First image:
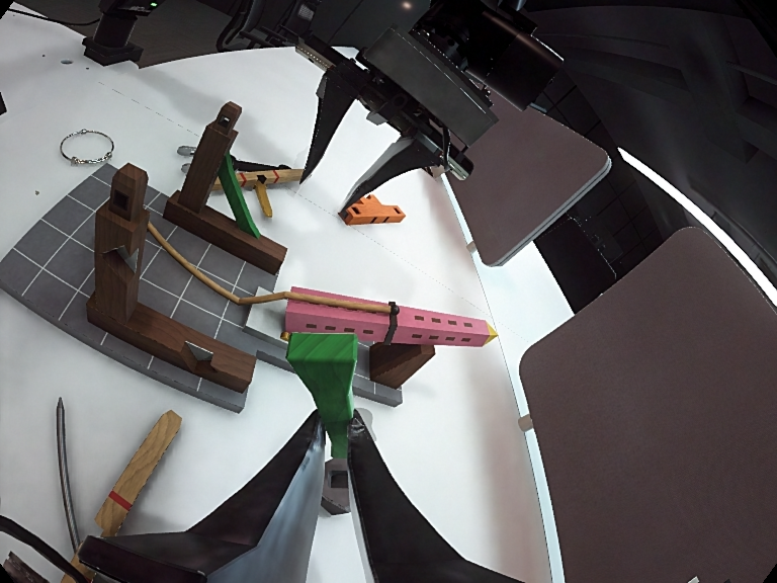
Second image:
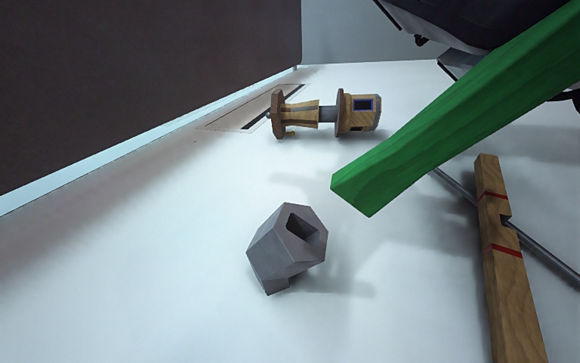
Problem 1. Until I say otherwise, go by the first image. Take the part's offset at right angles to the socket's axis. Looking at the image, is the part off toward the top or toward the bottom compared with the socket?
It's off toward the top of the image.

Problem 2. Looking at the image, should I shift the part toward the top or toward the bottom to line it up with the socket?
Shift it toward the bottom of the image.

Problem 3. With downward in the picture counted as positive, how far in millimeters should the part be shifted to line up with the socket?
+7 mm

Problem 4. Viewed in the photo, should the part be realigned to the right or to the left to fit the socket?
Left

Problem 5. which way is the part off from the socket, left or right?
right

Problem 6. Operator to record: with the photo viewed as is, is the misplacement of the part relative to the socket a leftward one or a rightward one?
Rightward
